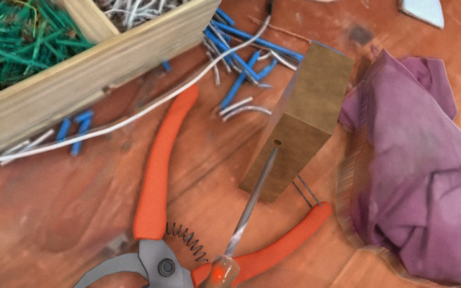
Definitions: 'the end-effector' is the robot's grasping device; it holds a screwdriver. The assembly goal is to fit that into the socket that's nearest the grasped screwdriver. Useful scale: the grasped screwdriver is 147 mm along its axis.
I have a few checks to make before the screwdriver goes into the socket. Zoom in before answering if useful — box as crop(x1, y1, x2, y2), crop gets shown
crop(230, 130, 330, 230)
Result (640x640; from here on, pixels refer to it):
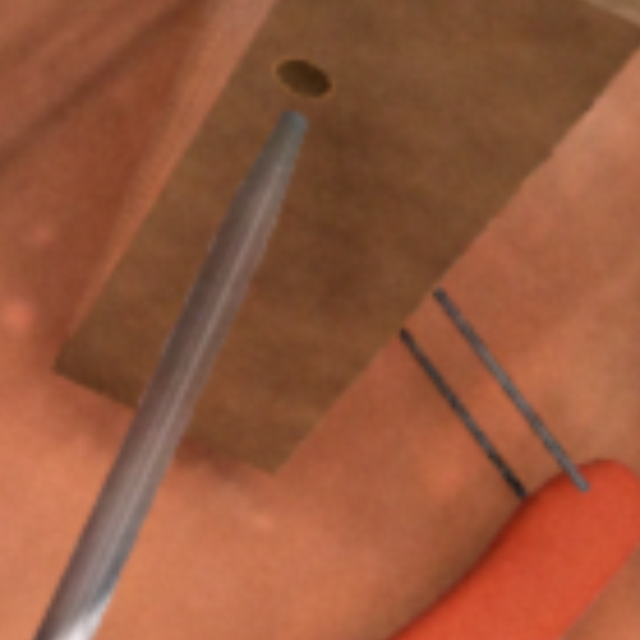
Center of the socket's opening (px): (303, 78)
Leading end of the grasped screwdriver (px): (294, 118)
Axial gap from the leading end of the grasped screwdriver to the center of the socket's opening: 7 mm
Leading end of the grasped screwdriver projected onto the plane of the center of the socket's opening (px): (317, 59)
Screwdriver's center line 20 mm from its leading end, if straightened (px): (225, 300)
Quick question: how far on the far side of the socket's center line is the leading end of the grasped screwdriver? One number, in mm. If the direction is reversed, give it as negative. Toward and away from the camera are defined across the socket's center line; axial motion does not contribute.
-3
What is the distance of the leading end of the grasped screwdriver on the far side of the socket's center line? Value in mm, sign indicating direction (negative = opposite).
-3
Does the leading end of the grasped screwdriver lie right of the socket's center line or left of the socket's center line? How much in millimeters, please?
1 mm right
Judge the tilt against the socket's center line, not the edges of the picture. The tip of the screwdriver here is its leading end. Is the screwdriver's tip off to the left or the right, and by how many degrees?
The right, 2.5°
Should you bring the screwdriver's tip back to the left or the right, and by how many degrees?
The left, 2.5°
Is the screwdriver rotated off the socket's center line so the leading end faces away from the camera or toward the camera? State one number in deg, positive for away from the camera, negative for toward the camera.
-10.2
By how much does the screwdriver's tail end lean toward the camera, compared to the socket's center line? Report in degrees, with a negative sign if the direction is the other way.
-10.2
